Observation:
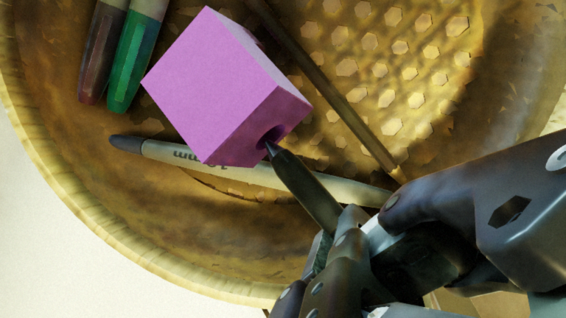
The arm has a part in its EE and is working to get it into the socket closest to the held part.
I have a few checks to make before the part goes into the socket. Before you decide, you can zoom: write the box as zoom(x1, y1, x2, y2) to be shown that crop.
zoom(220, 100, 350, 230)
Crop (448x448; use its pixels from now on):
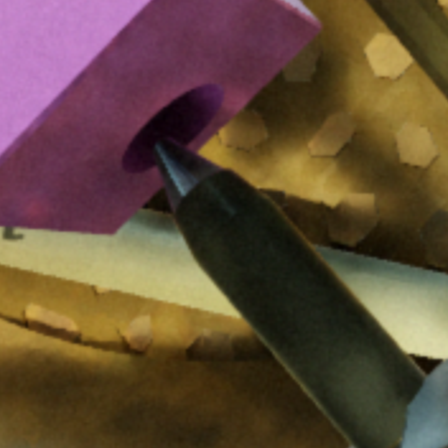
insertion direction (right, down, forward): [-0.62, -0.73, 0.28]
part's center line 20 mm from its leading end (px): (268, 271)
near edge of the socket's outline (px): (159, 111)
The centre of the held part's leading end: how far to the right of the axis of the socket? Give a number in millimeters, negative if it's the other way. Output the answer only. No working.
-2
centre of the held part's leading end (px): (159, 143)
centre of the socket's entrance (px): (173, 129)
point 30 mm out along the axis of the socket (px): (339, 324)
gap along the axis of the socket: 0 mm
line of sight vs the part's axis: 70°
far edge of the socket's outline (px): (187, 145)
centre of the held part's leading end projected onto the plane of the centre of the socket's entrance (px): (157, 141)
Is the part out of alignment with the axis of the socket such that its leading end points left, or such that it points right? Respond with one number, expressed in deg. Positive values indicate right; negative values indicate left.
0
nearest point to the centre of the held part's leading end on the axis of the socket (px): (175, 130)
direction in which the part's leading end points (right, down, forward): [-0.62, -0.73, 0.29]
